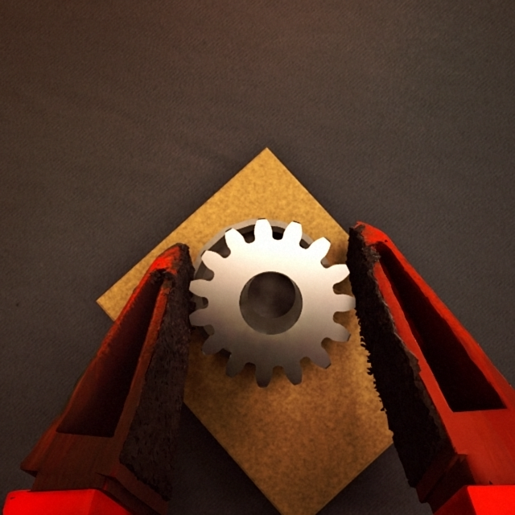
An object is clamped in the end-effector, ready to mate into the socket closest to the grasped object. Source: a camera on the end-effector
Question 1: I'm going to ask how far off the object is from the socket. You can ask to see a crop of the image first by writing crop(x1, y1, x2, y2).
crop(130, 140, 400, 410)
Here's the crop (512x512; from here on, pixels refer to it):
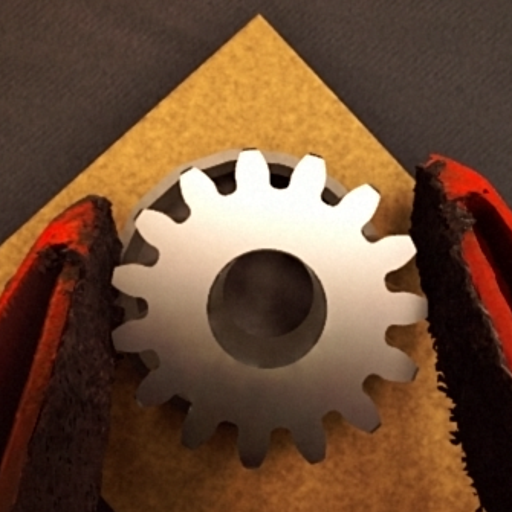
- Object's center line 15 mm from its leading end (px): [267, 300]

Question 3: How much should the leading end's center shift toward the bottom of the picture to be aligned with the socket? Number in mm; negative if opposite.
-0.8
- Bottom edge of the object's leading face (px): [268, 419]
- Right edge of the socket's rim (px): [376, 286]
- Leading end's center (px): [268, 292]
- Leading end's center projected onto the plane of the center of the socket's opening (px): [268, 291]

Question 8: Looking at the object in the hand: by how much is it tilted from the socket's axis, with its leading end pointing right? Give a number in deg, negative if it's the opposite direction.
1.2

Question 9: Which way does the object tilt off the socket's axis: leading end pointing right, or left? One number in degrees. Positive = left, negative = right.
-1.2
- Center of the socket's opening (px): [247, 286]

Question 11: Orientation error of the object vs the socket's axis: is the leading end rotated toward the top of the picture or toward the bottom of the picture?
Up

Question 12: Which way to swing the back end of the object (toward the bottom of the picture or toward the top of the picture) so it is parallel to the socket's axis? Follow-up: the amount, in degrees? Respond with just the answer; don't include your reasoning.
2.0 deg up
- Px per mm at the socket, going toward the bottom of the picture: 5.9
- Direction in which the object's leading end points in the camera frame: [0.05, 0.01, 1.00]
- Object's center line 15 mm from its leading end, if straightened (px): [269, 297]

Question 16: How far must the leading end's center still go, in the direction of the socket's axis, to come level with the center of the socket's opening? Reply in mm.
Hard to tell from nearly end-on: probably 0 to 8 mm. A look from the side would help.
